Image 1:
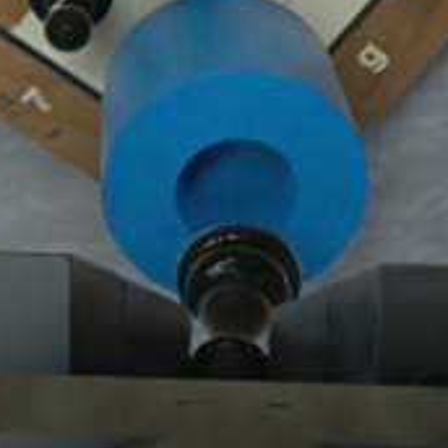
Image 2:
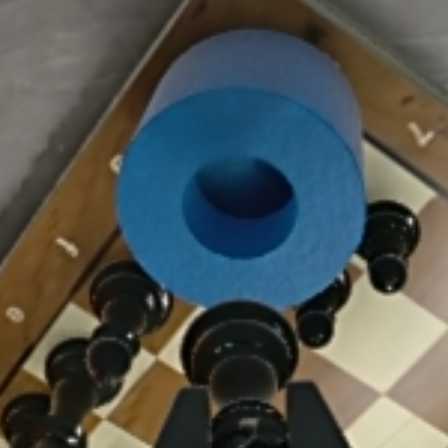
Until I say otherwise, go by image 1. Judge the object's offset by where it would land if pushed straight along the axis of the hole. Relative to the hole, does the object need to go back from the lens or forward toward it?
Back from the lens, 7.1 mm.

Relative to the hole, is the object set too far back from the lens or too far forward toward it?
Too far forward toward the lens, 7.1 mm.

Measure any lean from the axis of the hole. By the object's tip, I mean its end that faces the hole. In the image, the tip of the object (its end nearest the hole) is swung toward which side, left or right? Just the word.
right

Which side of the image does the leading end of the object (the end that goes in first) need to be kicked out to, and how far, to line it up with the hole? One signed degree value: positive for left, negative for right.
9°

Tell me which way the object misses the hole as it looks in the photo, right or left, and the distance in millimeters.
Left, 1.7 millimeters

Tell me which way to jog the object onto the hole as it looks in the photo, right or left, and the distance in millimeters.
Right, 1.7 millimeters
